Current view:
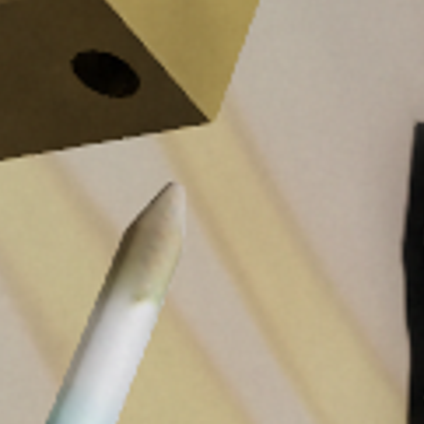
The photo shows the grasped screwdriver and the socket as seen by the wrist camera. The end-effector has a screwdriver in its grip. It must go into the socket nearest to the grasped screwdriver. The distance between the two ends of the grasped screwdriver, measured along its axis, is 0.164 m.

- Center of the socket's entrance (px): (105, 74)
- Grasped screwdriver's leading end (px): (176, 184)
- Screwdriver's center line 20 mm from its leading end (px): (104, 375)
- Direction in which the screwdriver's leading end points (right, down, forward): [0.35, -0.88, 0.33]
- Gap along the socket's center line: 8.3 mm
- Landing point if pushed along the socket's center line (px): (203, 112)
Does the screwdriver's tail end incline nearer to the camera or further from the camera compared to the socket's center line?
Further
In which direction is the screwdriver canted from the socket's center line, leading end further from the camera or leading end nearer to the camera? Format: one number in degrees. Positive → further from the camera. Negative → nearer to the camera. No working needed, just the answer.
-3
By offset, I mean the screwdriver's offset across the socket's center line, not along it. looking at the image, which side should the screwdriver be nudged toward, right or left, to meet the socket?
left
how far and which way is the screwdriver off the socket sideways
9.8 mm right
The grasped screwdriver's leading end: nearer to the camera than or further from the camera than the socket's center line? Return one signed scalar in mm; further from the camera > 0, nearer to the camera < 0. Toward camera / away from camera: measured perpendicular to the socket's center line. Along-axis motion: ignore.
0.1
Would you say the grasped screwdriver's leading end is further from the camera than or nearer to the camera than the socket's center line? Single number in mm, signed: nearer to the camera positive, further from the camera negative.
-0.1
